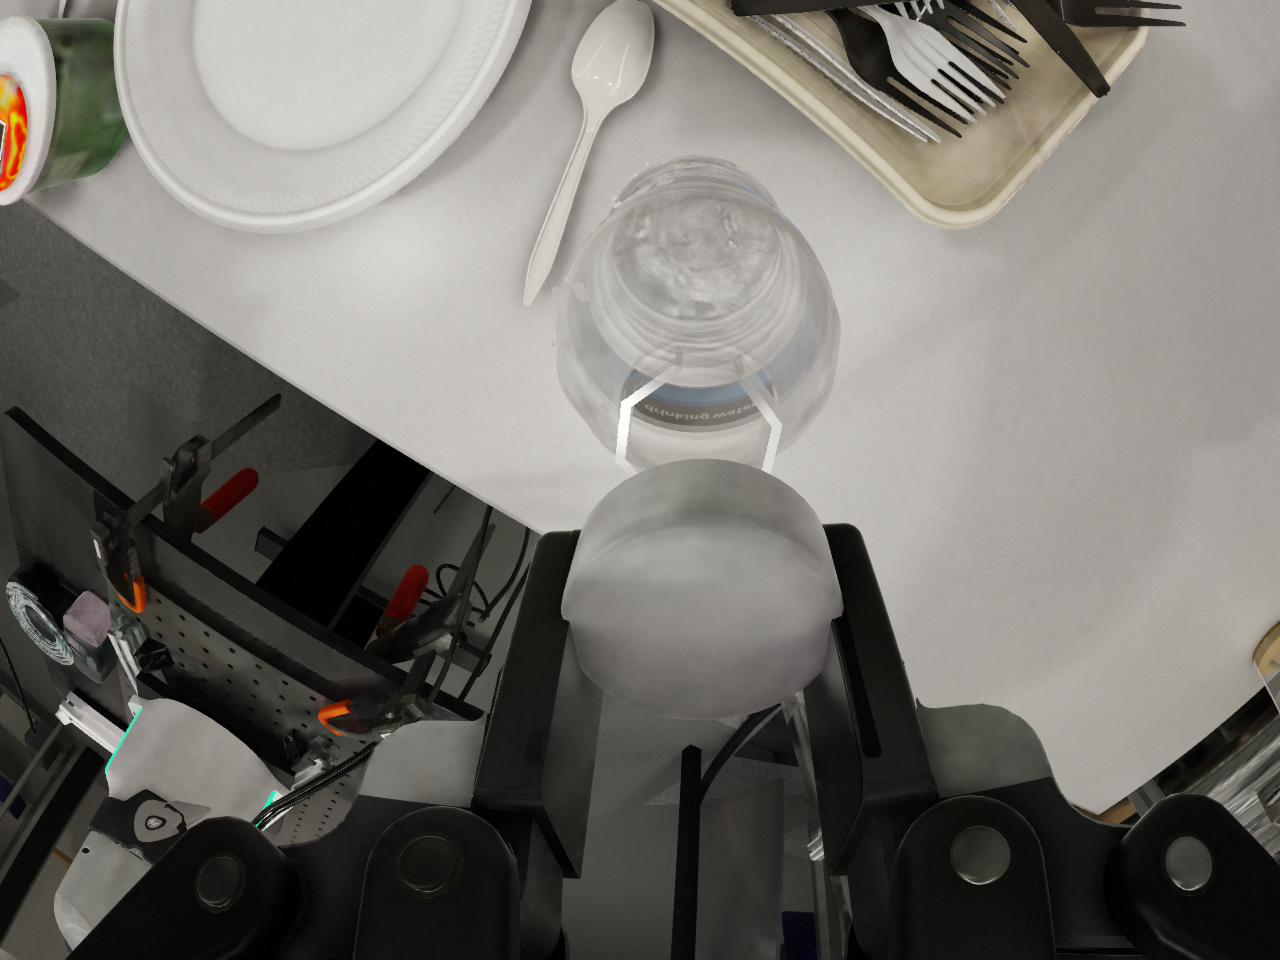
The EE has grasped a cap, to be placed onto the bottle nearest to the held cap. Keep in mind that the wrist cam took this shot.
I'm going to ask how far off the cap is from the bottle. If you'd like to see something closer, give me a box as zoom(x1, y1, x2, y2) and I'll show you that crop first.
zoom(460, 280, 930, 750)
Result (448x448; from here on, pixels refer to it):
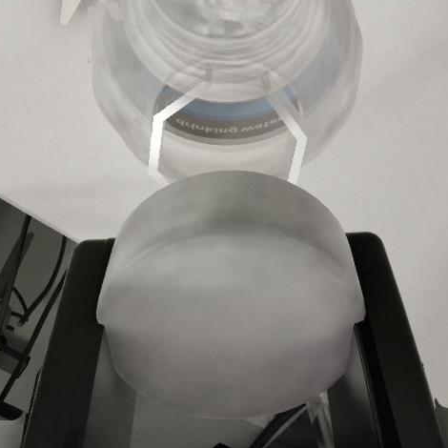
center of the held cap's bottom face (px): (231, 272)
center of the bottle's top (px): (227, 155)
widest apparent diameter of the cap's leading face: 238 px
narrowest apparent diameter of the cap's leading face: 189 px
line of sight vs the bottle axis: 27 deg
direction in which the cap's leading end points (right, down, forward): [0.08, -0.51, 0.86]
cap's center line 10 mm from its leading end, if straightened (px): (231, 328)
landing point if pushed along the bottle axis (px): (230, 186)
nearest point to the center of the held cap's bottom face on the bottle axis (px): (227, 237)

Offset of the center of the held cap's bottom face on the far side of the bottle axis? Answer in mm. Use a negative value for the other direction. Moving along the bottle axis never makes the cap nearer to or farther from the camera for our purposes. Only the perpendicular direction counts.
5

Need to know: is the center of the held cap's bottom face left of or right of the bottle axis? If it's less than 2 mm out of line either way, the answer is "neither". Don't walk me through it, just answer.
neither

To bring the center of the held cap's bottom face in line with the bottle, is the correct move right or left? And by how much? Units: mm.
0 mm

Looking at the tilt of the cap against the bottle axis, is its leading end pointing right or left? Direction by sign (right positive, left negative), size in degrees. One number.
0
